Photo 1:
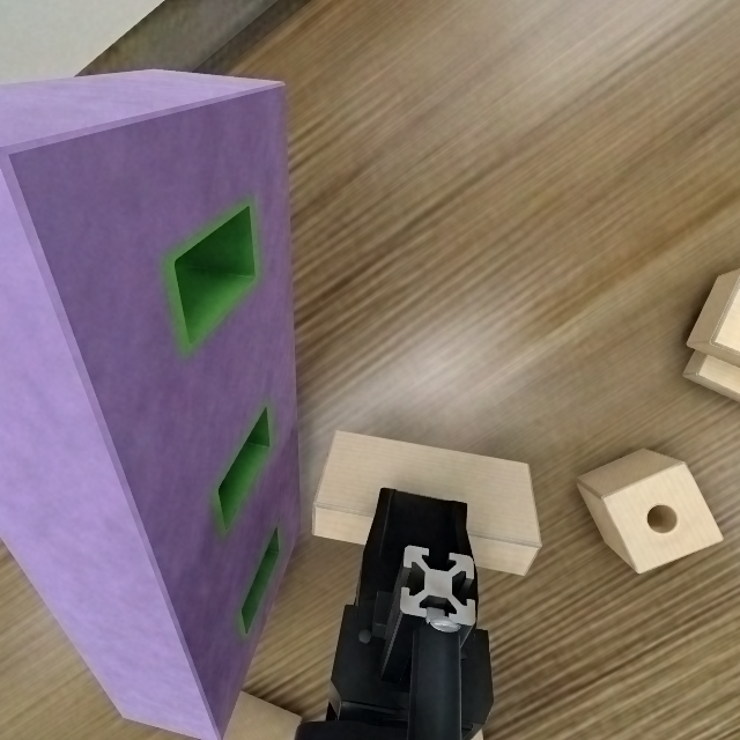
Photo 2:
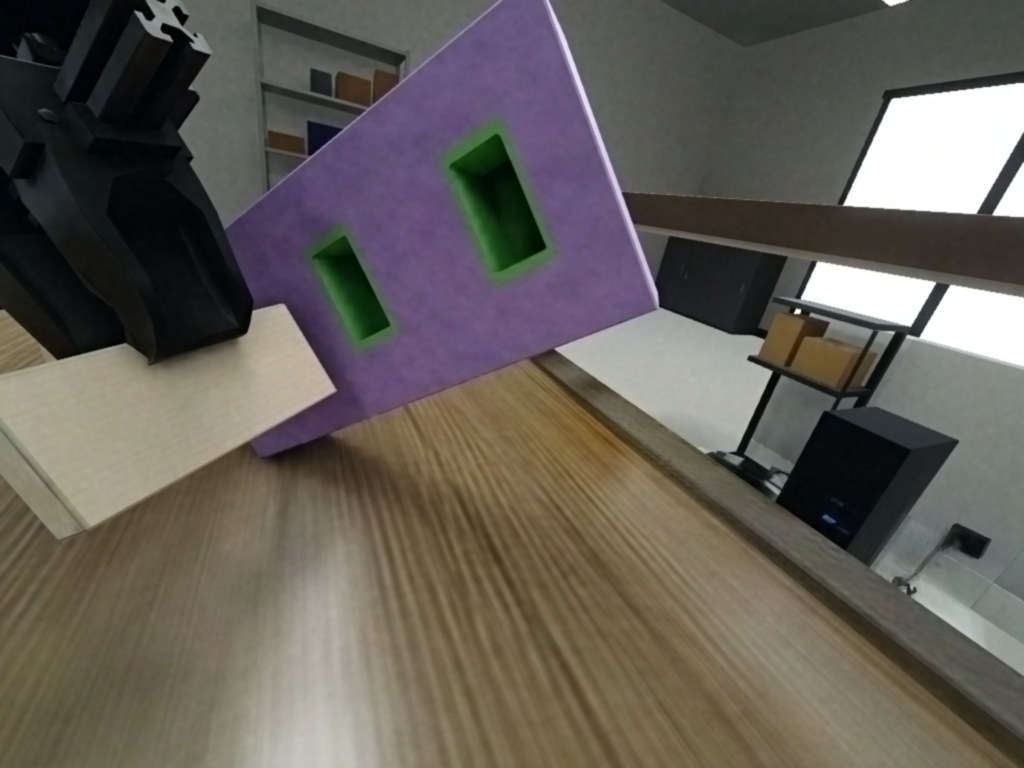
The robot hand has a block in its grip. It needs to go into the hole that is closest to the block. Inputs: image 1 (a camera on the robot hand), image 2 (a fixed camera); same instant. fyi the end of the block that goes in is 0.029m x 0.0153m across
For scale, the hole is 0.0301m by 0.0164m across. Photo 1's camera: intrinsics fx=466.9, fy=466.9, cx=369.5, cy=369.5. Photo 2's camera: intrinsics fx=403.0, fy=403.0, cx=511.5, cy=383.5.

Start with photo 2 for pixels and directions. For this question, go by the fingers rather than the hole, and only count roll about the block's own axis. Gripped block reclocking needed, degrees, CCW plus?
+2°

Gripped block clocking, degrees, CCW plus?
-2°

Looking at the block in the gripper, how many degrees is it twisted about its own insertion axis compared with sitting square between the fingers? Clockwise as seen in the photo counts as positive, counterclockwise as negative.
2°

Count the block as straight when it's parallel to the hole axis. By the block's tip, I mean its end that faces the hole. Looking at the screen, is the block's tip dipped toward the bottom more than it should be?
No

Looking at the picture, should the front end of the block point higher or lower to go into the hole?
lower

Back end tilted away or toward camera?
away

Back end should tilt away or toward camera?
toward

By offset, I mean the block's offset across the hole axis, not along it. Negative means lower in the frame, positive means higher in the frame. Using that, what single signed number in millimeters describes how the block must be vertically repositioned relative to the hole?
+15 mm

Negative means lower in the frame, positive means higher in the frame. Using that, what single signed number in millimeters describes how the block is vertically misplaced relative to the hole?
-15 mm

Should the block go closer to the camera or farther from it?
Closer
